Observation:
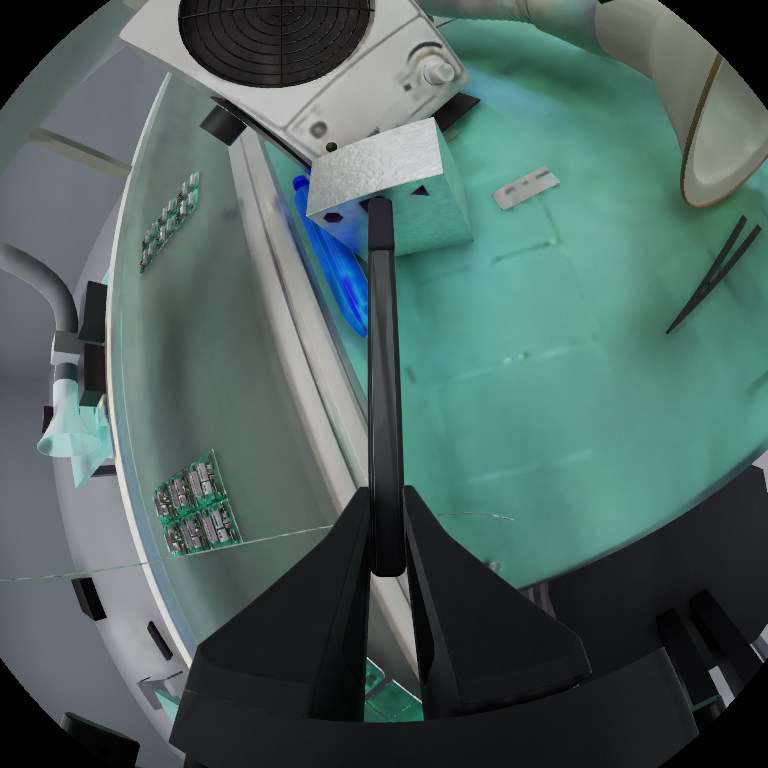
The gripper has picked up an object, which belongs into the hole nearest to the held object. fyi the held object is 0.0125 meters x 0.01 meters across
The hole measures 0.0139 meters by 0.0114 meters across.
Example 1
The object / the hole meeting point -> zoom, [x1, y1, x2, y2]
[300, 170, 420, 290]
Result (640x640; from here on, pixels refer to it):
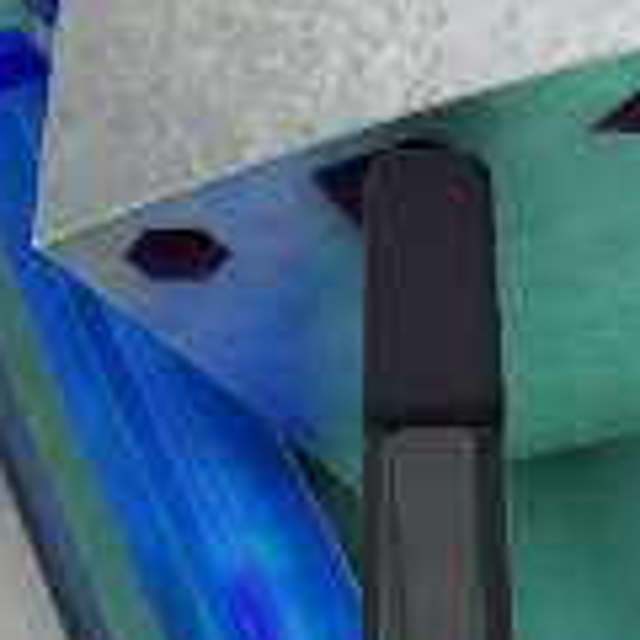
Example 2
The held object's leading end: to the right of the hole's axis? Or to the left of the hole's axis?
Right
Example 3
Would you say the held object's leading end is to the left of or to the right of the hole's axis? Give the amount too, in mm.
3.2 mm right
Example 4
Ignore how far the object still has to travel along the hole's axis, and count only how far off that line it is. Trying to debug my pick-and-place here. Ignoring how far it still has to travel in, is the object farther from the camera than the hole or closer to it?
Closer
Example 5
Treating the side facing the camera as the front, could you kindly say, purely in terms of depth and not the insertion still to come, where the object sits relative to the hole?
In front of it
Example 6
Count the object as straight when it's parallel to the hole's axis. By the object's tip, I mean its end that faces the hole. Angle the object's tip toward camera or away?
toward
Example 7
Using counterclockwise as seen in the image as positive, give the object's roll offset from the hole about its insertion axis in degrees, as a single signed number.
-25.4
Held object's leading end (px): [428, 180]
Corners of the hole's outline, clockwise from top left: [311, 174], [432, 136], [480, 193], [363, 227]
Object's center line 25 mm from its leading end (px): [432, 347]
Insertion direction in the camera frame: [-0.02, -1.00, 0.09]
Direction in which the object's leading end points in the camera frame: [-0.02, -0.94, 0.33]
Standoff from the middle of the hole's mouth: 3.6 mm
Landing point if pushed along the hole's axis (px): [428, 154]
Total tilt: 14.3°
